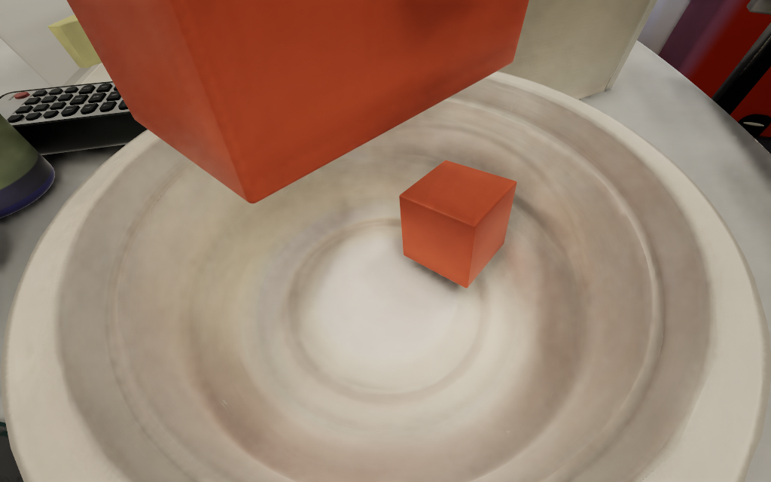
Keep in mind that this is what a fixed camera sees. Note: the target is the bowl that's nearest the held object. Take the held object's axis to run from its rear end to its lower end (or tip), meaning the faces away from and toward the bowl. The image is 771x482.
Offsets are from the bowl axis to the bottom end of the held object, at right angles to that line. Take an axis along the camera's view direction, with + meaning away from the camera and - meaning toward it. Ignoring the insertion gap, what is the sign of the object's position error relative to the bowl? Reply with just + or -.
-
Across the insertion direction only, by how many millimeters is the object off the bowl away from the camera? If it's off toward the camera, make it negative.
-9 mm
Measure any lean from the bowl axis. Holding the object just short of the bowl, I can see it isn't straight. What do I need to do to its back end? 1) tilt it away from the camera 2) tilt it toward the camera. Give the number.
2
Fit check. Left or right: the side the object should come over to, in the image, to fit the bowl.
Right
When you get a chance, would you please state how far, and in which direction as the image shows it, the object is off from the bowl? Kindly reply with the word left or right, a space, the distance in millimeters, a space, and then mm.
left 4 mm
